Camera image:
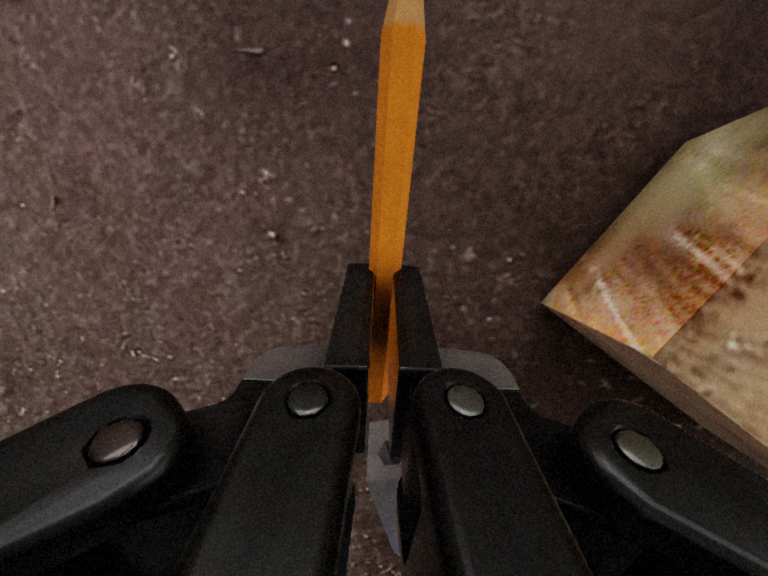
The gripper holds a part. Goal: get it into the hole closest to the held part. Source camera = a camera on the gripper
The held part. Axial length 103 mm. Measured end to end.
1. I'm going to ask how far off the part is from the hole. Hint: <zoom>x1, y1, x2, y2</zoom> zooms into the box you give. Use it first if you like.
<zoom>260, 290, 460, 490</zoom>
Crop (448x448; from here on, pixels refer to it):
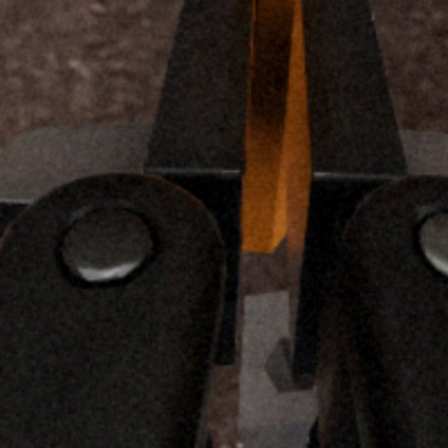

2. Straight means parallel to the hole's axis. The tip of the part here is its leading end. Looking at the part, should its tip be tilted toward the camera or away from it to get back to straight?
toward

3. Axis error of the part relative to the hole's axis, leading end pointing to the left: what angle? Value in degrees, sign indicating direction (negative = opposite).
15

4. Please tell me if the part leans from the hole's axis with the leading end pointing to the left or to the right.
Left

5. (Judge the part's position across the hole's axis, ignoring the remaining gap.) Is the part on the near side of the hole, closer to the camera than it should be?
No

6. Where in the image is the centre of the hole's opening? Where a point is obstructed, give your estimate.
(295, 363)

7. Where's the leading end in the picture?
(257, 232)

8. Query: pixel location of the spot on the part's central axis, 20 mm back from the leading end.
(266, 117)

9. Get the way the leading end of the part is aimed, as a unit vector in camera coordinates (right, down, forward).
[-0.07, 0.87, 0.49]

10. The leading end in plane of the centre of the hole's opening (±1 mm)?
No

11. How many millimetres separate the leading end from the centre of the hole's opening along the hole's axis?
25.9 mm

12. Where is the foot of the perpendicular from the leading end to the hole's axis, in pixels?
(259, 245)

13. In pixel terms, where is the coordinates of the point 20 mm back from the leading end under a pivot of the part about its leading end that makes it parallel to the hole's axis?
(223, 119)

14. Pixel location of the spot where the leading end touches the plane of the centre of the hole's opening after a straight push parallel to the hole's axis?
(293, 349)

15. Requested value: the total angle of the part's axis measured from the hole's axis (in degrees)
15°
